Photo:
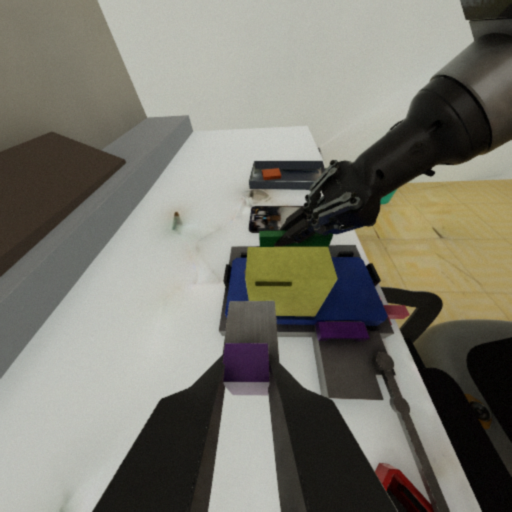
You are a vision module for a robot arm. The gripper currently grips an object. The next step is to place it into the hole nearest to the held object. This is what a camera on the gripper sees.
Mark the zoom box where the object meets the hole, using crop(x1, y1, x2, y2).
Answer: crop(80, 200, 340, 460)
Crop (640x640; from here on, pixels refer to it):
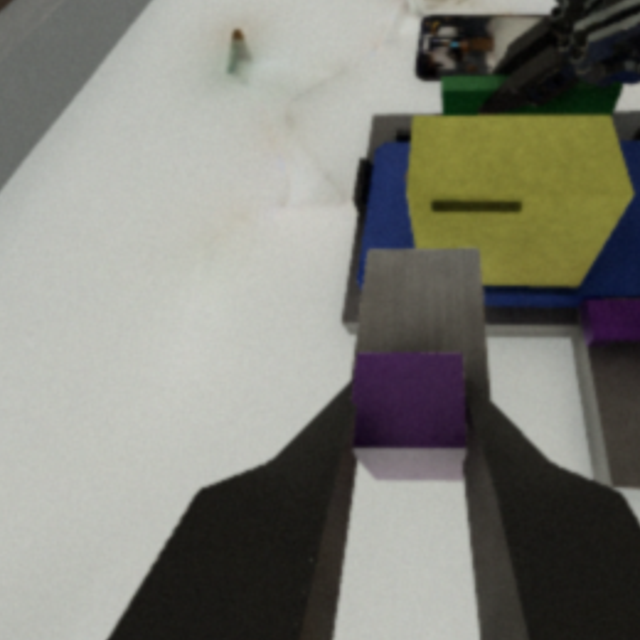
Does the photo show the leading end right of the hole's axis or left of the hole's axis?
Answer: Left
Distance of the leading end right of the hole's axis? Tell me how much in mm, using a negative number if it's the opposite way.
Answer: -14.4
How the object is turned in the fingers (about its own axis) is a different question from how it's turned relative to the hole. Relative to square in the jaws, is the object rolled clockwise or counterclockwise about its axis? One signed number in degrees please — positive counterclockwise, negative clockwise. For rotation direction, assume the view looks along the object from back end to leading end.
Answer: 6
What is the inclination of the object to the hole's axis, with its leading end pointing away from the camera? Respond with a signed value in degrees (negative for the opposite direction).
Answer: 6
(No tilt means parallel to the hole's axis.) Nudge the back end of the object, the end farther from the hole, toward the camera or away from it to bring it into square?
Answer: Away from it
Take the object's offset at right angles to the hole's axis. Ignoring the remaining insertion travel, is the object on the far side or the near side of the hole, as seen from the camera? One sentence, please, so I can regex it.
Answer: It is on the near side.
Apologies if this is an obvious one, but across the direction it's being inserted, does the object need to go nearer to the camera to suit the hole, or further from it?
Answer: further
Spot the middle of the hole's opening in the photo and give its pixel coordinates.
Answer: [476, 206]
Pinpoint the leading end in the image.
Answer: [423, 253]
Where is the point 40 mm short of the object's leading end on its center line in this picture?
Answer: [418, 451]
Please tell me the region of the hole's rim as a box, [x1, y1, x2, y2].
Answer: [430, 200, 523, 212]
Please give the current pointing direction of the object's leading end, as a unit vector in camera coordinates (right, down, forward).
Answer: [0.01, -0.71, 0.70]
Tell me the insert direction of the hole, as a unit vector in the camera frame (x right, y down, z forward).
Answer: [0.03, -0.78, 0.63]
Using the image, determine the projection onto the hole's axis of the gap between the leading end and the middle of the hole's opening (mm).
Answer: 24.9 mm
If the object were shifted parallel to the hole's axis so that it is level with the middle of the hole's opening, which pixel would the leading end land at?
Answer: [427, 170]
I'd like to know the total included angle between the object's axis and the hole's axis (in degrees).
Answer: 6 deg
